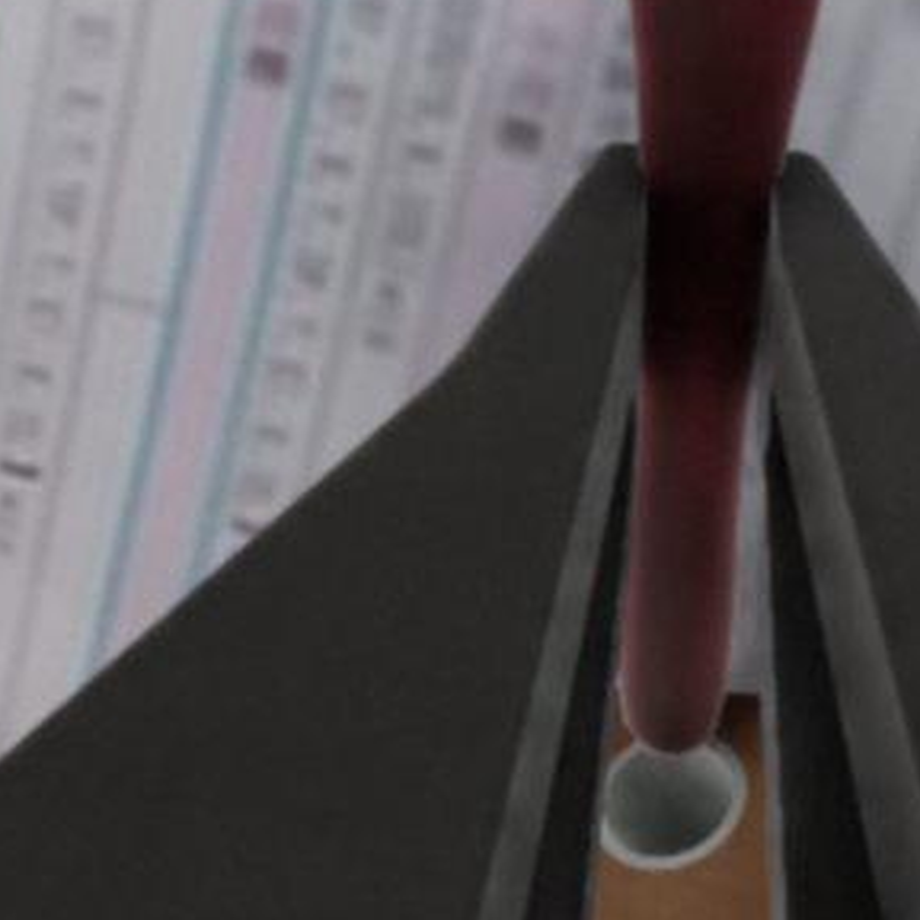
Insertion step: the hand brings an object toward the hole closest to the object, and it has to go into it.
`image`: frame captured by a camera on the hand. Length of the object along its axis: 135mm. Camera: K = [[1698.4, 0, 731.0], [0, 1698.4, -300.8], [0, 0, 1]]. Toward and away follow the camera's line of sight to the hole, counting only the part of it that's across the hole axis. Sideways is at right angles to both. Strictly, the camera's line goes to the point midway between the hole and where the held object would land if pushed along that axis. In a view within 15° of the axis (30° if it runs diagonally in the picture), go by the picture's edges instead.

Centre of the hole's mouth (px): [668, 797]
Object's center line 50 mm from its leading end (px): [700, 309]
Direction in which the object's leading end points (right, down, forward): [-0.06, 0.86, 0.50]
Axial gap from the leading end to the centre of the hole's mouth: 0.9 mm
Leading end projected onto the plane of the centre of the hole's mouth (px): [672, 736]
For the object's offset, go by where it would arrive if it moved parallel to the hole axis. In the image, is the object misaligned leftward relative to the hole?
No
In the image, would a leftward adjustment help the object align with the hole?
Yes
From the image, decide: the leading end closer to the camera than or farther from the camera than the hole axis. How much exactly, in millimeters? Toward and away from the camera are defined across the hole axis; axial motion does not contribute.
Farther, 4.0 mm
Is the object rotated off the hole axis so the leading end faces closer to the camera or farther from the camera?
Farther
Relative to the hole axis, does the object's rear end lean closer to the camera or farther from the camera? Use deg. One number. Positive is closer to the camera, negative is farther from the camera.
11
